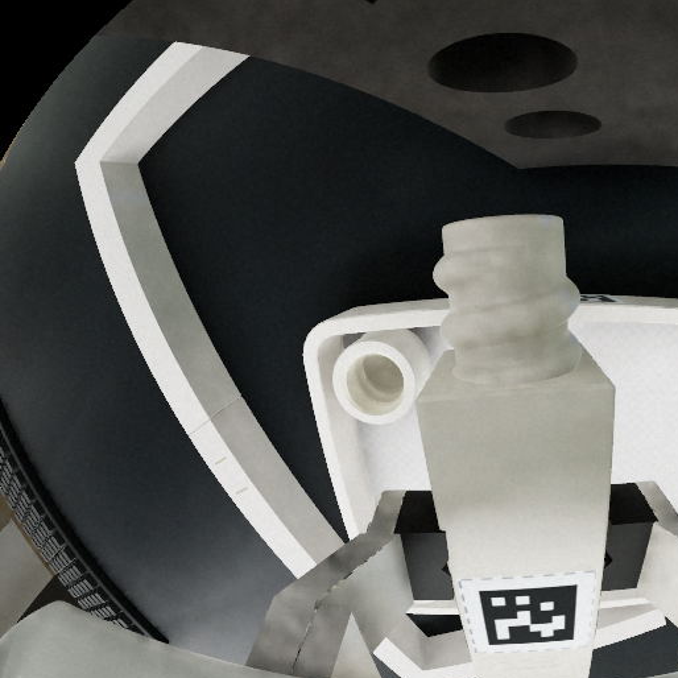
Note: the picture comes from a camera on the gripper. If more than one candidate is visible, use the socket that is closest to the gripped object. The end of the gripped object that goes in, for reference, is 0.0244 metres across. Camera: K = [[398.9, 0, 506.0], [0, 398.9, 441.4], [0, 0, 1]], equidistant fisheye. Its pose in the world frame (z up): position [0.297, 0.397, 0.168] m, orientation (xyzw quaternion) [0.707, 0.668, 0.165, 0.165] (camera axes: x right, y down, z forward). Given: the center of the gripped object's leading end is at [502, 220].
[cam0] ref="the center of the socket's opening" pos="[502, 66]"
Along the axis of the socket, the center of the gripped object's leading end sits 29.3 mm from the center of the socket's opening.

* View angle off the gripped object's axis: 85°
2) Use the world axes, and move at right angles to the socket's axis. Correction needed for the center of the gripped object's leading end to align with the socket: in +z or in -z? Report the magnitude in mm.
0.4 mm -z
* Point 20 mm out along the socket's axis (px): [509, 168]
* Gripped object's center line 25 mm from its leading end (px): [512, 362]
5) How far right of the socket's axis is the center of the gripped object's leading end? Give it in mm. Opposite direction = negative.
-1.7
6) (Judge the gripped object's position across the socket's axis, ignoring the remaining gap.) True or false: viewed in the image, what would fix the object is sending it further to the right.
True
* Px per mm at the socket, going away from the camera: 2.3
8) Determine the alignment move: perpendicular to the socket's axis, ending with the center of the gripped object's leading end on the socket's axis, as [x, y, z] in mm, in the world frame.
[0.0, 1.7, -0.4]
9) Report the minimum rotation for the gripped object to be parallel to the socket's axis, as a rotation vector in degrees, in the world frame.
[0, 0, -1]
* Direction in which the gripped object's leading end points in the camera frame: [-0.07, -0.89, -0.45]
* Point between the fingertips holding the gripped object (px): [524, 520]
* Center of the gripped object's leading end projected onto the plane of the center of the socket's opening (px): [492, 66]
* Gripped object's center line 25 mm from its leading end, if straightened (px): [510, 362]
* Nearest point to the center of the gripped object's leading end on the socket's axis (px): [512, 220]
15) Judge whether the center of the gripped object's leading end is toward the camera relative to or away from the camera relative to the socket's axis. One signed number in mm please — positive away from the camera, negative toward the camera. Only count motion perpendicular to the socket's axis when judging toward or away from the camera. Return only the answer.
-0.5
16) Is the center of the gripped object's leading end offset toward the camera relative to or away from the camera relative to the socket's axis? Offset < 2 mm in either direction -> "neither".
neither
